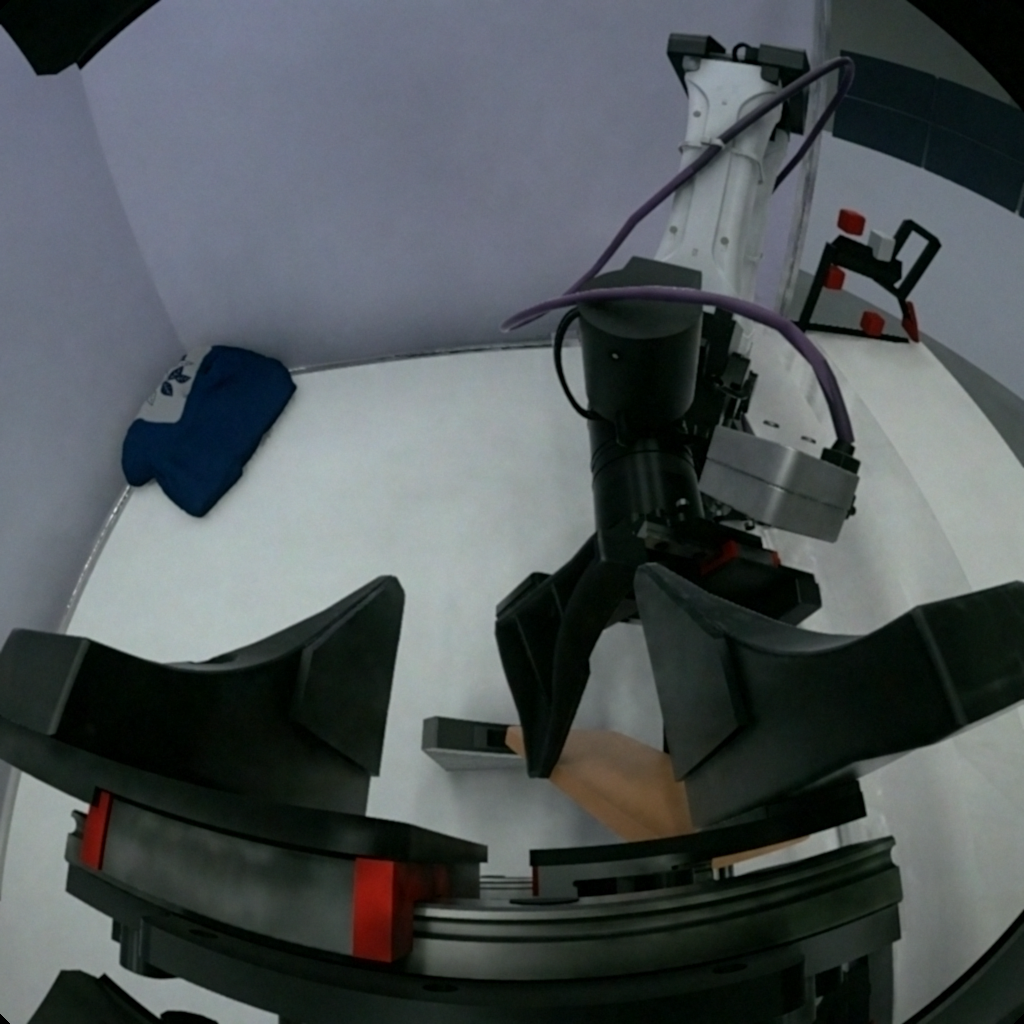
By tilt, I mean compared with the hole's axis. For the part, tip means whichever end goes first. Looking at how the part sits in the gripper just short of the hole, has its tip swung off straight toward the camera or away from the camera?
Its tip has swung 12.0° away from the camera.

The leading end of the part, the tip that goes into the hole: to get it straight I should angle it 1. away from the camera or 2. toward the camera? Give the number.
2

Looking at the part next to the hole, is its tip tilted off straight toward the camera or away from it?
Its tip is tilted off away from the camera.

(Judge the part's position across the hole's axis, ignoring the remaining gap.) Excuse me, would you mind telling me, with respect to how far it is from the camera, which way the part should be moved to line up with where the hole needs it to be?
Farther from the camera

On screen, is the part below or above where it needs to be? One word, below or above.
above

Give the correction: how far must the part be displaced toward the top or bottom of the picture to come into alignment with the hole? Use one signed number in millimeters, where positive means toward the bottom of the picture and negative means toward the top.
+2 mm

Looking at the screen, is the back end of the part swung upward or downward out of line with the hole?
downward

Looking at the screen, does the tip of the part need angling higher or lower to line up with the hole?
Lower

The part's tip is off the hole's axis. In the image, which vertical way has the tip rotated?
Up
